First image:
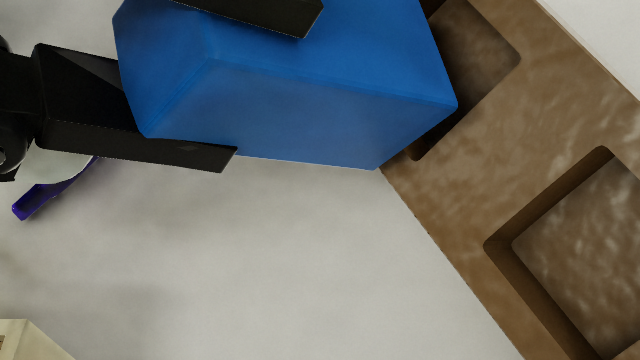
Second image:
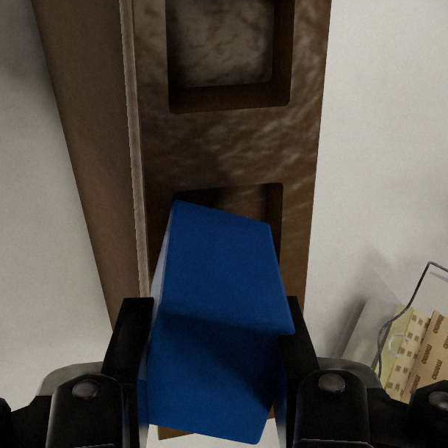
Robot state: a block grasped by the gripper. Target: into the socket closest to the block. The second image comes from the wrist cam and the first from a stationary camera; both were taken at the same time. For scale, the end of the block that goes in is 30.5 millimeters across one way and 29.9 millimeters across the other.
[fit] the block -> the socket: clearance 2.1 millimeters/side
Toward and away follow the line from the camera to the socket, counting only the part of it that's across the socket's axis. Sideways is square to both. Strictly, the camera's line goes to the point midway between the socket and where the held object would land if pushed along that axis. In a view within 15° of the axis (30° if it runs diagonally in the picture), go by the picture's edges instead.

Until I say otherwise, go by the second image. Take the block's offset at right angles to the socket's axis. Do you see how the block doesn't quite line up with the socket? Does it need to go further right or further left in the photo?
It needs to go further right.

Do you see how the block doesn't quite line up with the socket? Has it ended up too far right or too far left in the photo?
It's ended up too far left.

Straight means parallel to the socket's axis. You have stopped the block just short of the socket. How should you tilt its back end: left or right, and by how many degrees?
Right, 8°

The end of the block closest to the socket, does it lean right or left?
It leans right.

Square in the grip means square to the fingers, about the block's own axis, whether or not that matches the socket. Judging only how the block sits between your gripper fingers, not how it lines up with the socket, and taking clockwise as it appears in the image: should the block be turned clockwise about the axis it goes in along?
No

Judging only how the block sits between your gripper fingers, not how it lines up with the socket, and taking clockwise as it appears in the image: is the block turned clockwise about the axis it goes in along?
Yes

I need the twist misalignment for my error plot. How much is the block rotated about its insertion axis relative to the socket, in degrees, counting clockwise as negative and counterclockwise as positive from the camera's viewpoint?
-16°

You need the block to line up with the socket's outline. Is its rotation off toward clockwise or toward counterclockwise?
It's off toward clockwise.

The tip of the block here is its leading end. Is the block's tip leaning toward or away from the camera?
It's leaning away from the camera.

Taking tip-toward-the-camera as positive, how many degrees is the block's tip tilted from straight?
-15 degrees

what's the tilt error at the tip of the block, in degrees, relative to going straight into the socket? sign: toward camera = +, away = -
-15°
